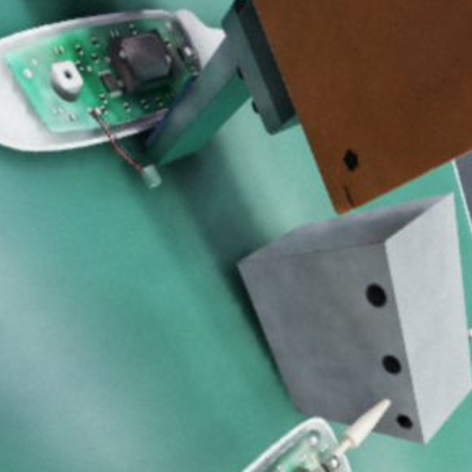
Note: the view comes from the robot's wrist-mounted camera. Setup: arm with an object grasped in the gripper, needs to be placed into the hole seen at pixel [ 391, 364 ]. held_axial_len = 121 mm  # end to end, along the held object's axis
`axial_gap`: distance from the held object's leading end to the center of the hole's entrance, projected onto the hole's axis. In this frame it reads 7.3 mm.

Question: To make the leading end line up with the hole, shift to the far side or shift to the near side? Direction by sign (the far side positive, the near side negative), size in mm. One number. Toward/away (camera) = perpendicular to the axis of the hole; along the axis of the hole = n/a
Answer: -8.1
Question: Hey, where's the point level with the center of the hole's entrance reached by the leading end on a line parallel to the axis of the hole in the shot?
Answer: (397, 390)
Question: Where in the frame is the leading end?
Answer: (386, 401)
